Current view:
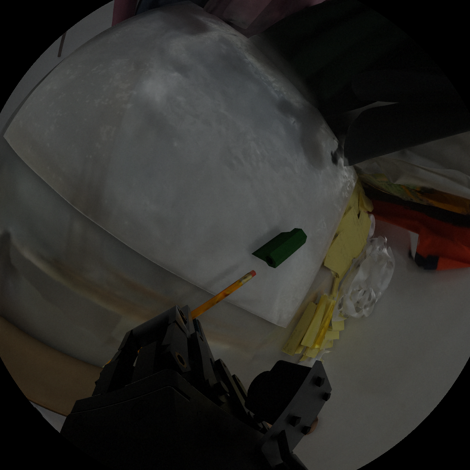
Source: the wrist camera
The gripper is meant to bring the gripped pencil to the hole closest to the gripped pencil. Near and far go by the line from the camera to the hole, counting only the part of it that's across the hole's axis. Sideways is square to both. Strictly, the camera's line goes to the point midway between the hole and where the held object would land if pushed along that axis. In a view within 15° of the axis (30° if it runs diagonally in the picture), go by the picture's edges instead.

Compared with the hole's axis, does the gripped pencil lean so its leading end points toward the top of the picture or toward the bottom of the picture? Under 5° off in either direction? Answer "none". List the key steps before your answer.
Leading end at (254, 271)
50 mm back along its center line: (215, 300)
If it were straight, that would be at (215, 300)
The difference has a component of 0.4 px toward the top of the picture
At about 1.03 px/mm, that's 0.4 / 1.03 = 0.4 mm
Its back end leans asin(0.4 / 50) = 0° that way
Answer: none
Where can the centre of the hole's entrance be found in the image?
(269, 260)
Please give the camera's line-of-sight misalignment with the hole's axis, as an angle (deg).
64
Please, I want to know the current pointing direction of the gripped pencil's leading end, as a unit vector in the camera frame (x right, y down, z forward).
[0.79, -0.48, 0.39]
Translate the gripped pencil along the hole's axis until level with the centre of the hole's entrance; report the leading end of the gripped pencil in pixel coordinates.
(267, 262)
